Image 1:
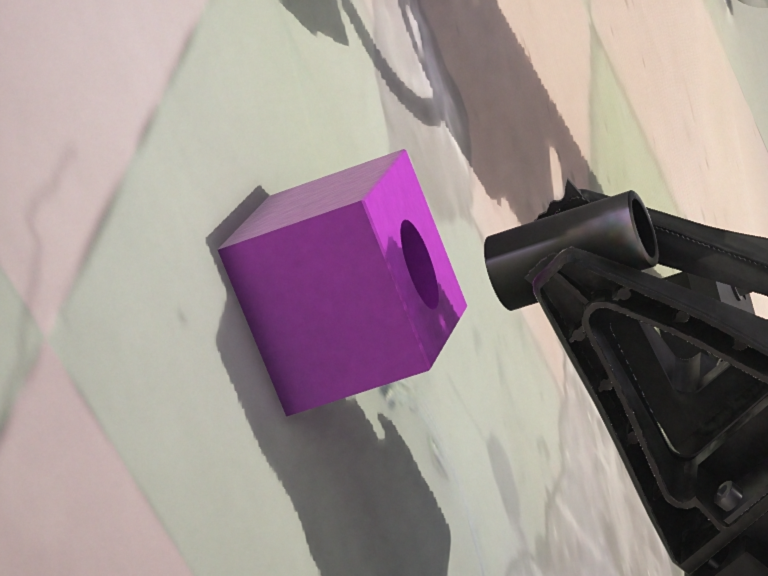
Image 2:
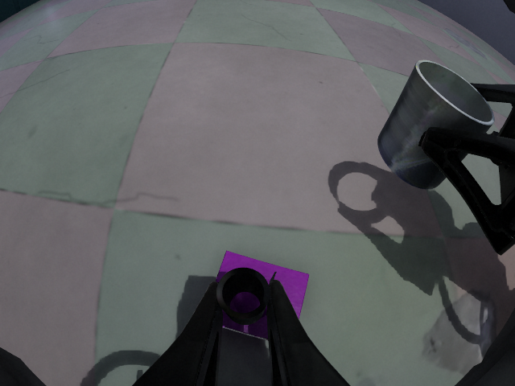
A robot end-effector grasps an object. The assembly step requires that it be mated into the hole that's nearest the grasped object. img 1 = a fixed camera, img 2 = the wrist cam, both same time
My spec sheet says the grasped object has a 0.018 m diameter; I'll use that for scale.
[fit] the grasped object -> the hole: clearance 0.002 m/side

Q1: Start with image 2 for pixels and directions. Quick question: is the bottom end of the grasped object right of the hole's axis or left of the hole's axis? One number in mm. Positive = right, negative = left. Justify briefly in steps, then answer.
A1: Leading end at (245, 306), hole at (253, 299)
Gap along the axis ≈ 17.7 mm
Pushed straight in, it lands at (244, 310)
Its miss has a component of 9.6 px left
Scale that way ≈ 1.88 px/mm
Offset = 9.6 / 1.88 = 5.1 mm
Answer: -5.1
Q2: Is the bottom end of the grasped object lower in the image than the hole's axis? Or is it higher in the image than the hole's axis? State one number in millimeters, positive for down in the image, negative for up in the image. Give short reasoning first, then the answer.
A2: Leading end at (245, 306), hole at (253, 299)
Gap along the axis ≈ 17.7 mm
Pushed straight in, it lands at (244, 310)
Its miss has a component of 11.0 px down in the image
Scale that way ≈ 1.81 px/mm
Offset = 11.0 / 1.81 = 6.1 mm
Answer: 6.1
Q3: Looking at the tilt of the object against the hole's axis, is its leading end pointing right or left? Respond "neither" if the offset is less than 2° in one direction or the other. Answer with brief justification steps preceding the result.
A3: Leading end at (245, 306)
30 mm back along its center line: (243, 295)
If it were straight, that would be at (247, 296)
The difference has a component of 4.2 px left
At about 2.83 px/mm, that's 4.2 / 2.83 = 1.5 mm
Its rear end leans asin(1.5 / 30) = 3° that way, so its leading end points right
Answer: right
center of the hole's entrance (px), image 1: (419, 264)
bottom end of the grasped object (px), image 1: (499, 273)
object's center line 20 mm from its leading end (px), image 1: (579, 248)
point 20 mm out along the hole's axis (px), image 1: (499, 237)
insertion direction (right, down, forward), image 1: [-0.91, 0.30, 0.28]
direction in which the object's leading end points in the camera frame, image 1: [-0.90, 0.29, 0.33]
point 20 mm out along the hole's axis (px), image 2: (256, 293)
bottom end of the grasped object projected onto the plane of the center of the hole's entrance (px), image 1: (428, 297)
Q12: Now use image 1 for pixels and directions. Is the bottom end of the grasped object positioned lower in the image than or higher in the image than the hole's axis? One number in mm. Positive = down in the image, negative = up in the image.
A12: 7.8
